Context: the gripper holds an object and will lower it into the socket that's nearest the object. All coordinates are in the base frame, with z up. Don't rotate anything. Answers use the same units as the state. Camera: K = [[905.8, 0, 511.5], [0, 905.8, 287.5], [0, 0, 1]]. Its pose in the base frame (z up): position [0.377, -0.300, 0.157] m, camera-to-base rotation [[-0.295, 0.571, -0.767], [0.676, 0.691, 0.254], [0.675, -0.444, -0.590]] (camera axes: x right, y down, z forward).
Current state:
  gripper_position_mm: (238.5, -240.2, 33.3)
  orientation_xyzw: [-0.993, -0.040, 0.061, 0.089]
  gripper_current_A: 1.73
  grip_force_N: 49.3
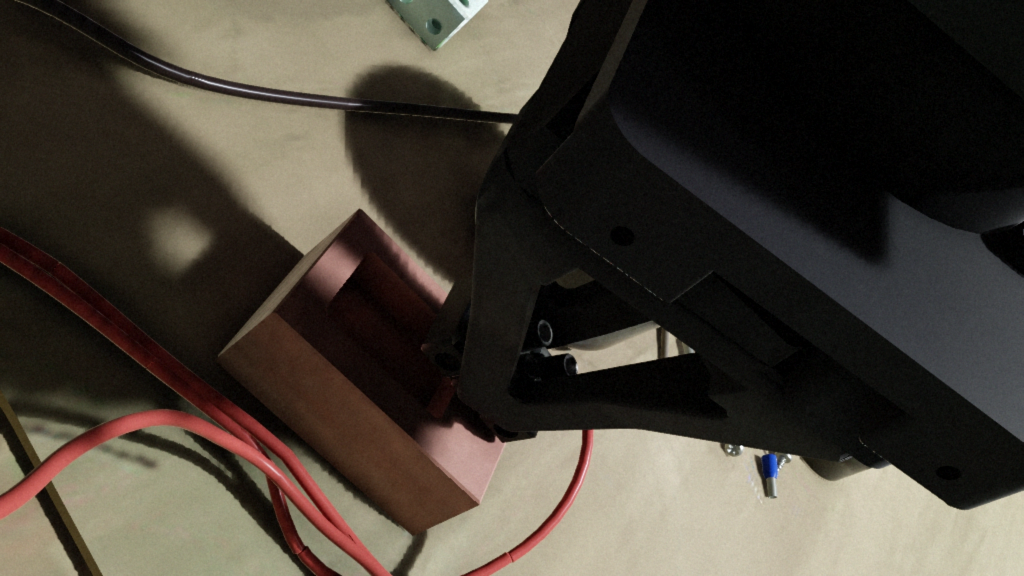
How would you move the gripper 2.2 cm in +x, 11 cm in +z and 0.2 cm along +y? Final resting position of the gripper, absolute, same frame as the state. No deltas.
(260.5, -238.2, 143.3)

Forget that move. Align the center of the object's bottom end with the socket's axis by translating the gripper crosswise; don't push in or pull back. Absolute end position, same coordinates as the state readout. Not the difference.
(241.4, -255.8, 33.3)
